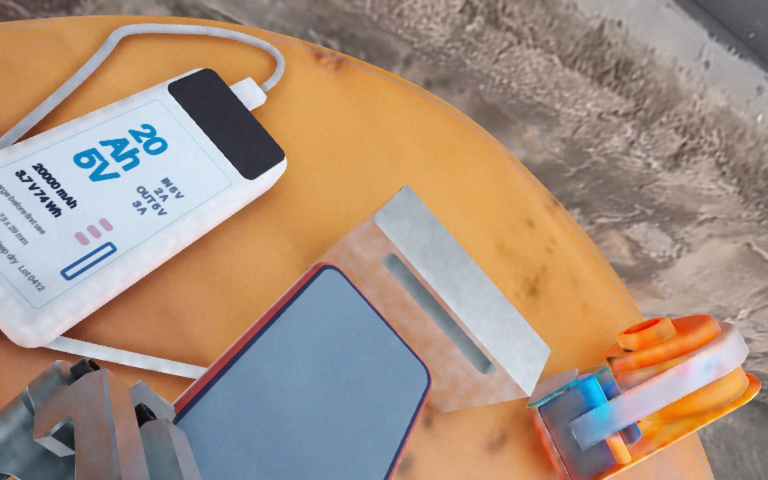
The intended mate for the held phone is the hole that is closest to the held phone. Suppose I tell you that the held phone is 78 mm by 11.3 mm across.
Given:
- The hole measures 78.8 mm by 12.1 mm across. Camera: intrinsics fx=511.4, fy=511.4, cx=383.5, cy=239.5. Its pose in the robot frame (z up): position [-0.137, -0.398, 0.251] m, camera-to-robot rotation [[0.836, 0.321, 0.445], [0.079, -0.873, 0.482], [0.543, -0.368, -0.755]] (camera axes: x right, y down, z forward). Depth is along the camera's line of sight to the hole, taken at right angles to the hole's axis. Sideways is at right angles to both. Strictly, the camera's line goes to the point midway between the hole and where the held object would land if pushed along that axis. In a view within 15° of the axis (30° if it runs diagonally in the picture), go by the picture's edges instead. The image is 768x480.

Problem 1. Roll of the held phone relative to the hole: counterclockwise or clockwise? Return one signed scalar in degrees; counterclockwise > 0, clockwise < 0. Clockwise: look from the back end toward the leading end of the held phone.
0

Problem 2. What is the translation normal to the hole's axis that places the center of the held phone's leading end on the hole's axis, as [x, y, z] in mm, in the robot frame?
[17.5, -11.5, 6.6]

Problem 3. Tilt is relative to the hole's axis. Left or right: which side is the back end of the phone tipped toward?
Right

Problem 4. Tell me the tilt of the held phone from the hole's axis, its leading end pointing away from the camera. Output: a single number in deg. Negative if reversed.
14

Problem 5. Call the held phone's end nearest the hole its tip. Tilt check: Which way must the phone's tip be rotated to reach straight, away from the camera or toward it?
The tip must be rotated 14° toward the camera.

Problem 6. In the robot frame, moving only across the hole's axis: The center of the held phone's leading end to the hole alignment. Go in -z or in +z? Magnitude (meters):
+z, 0.0066 m

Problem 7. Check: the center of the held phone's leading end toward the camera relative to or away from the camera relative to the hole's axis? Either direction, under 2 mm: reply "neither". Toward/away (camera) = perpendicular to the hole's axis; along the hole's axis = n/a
neither
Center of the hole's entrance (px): [439, 315]
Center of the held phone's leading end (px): [377, 319]
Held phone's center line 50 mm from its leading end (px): [327, 393]
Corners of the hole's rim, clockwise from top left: [379, 259], [392, 251], [499, 370], [482, 375]
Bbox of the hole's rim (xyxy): [379, 251, 499, 375]
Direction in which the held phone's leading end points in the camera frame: [0.38, -0.44, 0.81]
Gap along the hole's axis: 0.0238 m
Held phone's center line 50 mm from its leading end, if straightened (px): [311, 400]
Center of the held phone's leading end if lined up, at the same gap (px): [415, 349]
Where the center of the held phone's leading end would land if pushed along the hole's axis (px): [403, 287]
